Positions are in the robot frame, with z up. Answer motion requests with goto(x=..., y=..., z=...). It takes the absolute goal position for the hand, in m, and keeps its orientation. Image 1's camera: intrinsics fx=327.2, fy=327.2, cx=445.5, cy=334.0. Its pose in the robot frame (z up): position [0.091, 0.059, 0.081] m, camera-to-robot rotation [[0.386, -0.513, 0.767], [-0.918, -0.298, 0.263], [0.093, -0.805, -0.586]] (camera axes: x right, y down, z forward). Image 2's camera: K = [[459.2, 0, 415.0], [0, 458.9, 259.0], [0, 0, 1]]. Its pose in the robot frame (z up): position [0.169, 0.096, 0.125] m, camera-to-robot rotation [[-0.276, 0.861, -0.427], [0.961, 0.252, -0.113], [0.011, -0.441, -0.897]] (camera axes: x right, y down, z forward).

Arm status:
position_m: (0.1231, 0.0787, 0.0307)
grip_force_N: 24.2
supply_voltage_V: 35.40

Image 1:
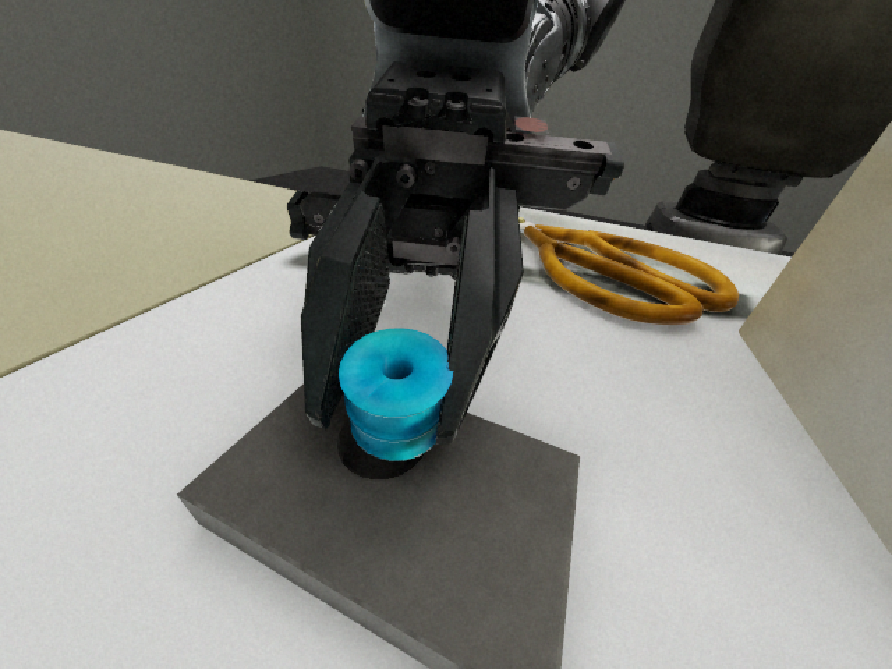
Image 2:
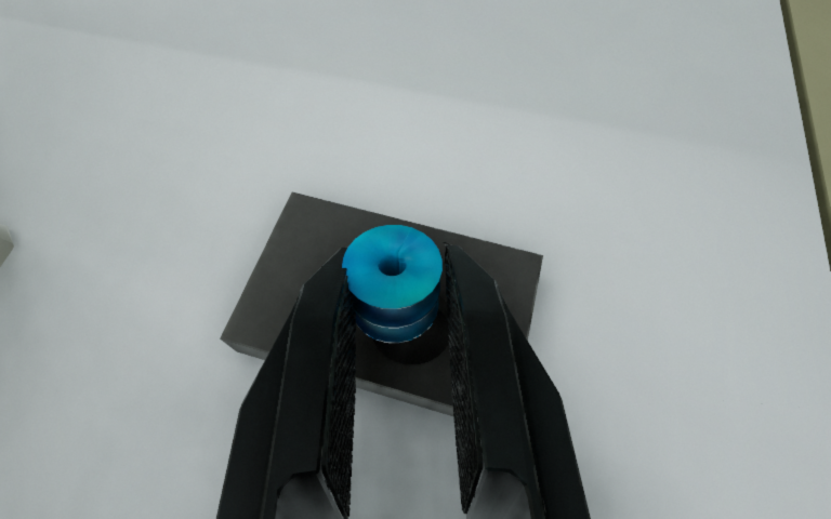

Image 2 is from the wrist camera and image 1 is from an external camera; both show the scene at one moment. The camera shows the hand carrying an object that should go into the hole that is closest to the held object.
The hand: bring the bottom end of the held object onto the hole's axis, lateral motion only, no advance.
goto(x=0.1234, y=0.0829, z=0.0307)

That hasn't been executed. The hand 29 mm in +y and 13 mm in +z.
goto(x=0.1231, y=0.1077, z=0.0437)
